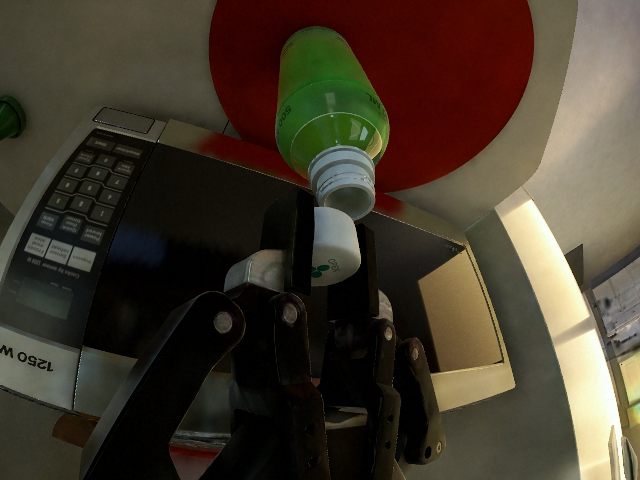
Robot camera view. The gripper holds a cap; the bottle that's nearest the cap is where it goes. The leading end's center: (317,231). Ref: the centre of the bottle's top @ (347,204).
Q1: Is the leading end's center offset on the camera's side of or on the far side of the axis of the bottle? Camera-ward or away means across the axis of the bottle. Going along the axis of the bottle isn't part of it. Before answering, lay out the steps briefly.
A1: Leading end at (317,231), bottle at (347,204)
Gap along the axis ≈ 14.9 mm
Pushed straight on, it lands at (314,203)
Its miss has a component of 5.2 px towards the camera
Scale that way ≈ 1.57 px/mm
Offset = 5.2 / 1.57 = 3.3 mm
Final answer: camera's side

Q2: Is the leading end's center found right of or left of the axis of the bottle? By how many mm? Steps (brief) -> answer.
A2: Leading end at (317,231), bottle at (347,204)
Gap along the axis ≈ 14.9 mm
Pushed straight on, it lands at (314,203)
Its miss has a component of 32.4 px left
Scale that way ≈ 2.31 px/mm
Offset = 32.4 / 2.31 = 14.0 mm
Final answer: left, 14.0 mm
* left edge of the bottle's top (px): (319,208)
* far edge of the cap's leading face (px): (321,251)
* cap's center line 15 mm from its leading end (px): (320,263)
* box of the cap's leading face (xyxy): [279, 205, 354, 252]
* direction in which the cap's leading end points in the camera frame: [-0.09, -0.80, 0.59]
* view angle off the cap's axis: 52°
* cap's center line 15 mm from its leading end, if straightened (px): (320,263)
